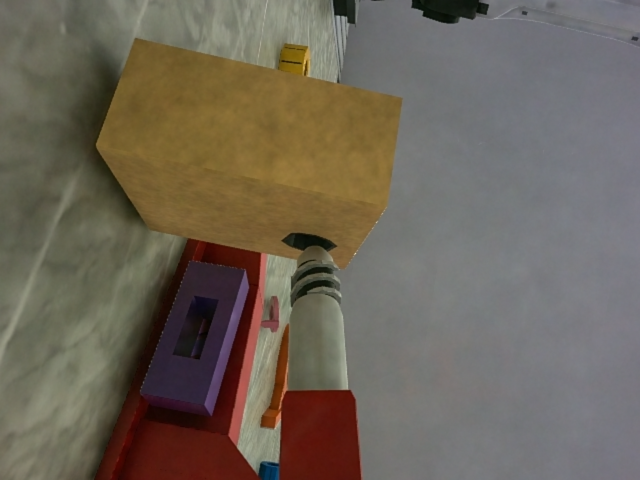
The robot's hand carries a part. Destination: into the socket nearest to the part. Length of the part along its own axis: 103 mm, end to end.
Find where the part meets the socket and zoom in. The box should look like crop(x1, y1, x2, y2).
crop(180, 210, 440, 470)
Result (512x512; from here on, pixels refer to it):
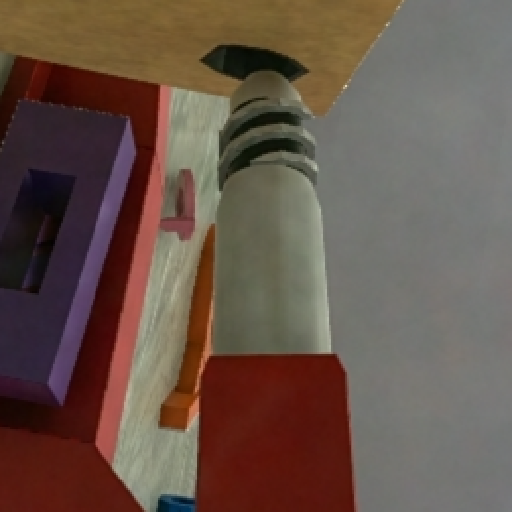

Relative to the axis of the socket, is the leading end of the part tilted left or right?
left

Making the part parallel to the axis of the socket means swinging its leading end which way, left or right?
right

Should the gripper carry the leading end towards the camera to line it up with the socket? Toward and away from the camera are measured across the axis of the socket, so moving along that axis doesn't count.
no

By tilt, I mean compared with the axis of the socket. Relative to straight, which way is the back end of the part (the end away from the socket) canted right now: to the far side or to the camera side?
Camera side

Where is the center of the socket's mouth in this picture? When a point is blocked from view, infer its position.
[253, 65]

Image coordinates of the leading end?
[265, 84]

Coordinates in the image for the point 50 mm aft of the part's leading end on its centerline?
[272, 388]

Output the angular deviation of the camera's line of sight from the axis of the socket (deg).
72 degrees

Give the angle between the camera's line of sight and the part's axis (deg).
45 degrees

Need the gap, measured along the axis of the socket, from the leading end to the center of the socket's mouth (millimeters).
4 mm

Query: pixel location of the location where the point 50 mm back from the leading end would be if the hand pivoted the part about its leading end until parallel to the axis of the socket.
[201, 425]

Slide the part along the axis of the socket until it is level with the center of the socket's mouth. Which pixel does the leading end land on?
[270, 58]
